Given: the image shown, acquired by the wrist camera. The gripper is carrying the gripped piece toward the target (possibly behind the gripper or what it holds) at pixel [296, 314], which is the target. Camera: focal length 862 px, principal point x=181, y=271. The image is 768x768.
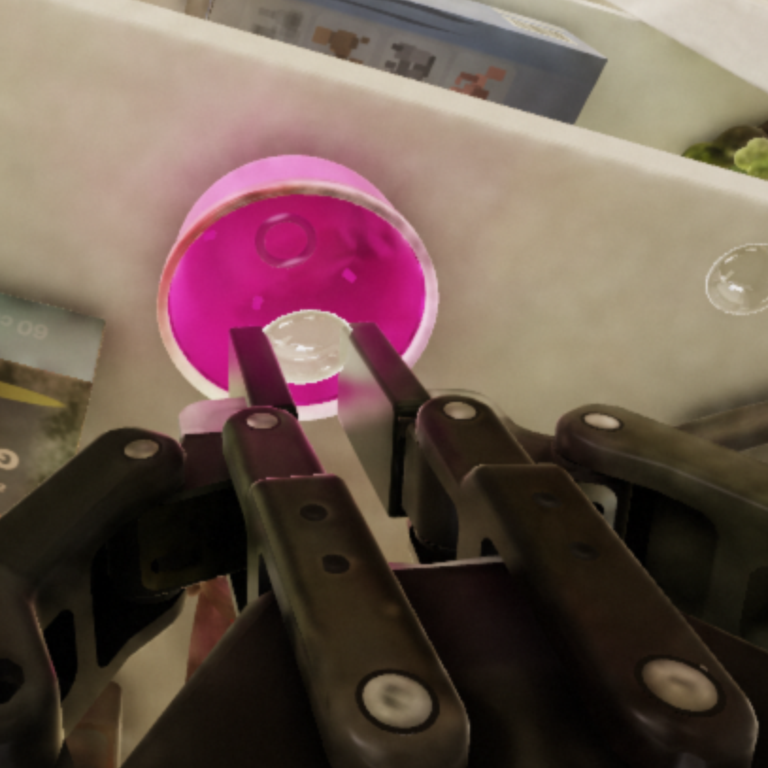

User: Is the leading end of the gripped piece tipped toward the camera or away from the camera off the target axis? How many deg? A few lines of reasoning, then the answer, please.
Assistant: If it were straight, the gripped piece would be seen about 35° from end-on
It's seen about 53° from end-on
Its back end leans 53 - 35 = 18° away from the camera, so its leading end points toward the camera
Answer: 18 deg toward
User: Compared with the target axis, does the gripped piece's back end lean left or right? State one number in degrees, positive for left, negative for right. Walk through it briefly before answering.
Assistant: Leading end at x=302, y=335
10 mm back along its center line: x=310, y=376
If it were straight, that would be at x=307, y=364
The difference has a component of 1.6 px right
At about 5.3 px/mm, that's 1.6 / 5.3 = 0.3 mm
Its back end leans asin(0.3 / 10) = 2° that way, so its leading end points left
Answer: -2
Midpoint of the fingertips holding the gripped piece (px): x=301, y=370
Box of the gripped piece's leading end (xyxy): [256, 305, 349, 362]
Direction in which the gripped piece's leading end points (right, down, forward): [-0.06, -0.74, 0.67]
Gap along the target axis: 8.1 mm
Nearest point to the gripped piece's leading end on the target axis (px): x=299, y=336
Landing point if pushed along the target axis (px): x=299, y=313
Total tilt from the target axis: 18 deg
